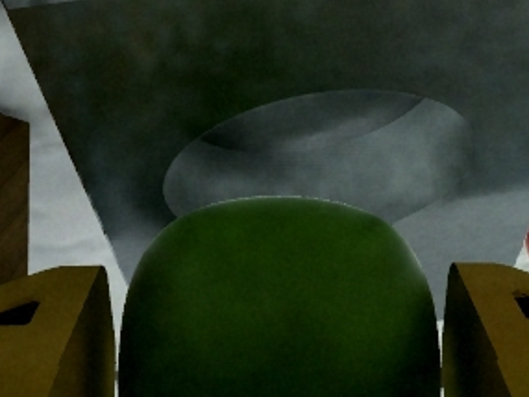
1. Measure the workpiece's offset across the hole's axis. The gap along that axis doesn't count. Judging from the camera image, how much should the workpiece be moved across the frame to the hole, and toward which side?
5 mm toward the right

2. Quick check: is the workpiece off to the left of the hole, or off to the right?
It's off to the left.

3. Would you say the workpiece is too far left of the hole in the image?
Yes

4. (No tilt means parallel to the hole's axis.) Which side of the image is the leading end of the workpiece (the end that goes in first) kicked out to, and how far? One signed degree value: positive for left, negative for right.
-8°

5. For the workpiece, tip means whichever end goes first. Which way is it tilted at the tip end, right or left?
right
